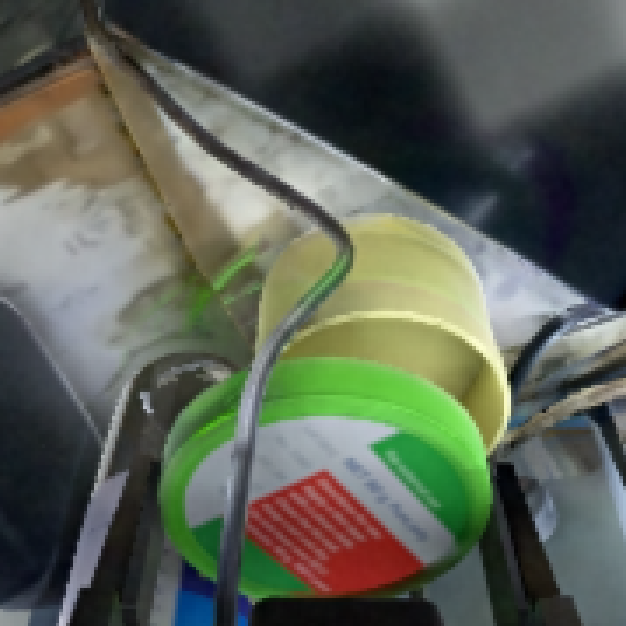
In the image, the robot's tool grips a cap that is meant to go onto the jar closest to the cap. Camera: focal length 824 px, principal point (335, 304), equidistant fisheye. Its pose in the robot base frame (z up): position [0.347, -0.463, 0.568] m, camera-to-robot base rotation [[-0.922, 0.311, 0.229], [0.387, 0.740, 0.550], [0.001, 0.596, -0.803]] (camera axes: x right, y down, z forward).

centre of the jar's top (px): (378, 417)
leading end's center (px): (324, 478)
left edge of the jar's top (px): (245, 420)
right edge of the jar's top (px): (510, 413)
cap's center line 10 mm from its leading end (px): (324, 513)
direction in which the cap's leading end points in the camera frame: [-0.01, -0.60, 0.80]
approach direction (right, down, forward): [0.00, -0.60, 0.80]
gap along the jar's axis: 22.9 mm
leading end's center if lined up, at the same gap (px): (382, 488)
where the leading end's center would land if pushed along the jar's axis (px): (325, 406)
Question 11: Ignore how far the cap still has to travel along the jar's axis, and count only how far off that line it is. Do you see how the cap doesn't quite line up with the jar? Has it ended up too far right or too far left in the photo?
It's ended up too far left.
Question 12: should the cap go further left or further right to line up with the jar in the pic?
further right
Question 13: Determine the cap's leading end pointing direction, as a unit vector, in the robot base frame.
[0.01, 0.00, -1.00]
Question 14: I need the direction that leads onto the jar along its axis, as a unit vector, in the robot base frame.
[0.00, 0.00, -1.00]
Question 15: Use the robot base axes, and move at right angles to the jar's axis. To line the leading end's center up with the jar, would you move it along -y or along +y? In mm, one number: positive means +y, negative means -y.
+8.5
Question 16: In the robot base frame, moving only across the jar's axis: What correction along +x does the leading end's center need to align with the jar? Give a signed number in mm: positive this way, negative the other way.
-10.5
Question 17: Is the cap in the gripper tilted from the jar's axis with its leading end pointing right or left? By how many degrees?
left, 1 deg
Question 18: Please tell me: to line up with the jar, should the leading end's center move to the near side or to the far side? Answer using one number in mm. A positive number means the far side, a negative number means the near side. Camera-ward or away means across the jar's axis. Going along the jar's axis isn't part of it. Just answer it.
+4.1
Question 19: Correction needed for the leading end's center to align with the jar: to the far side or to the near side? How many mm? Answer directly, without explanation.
far side, 4.1 mm
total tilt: 1 deg
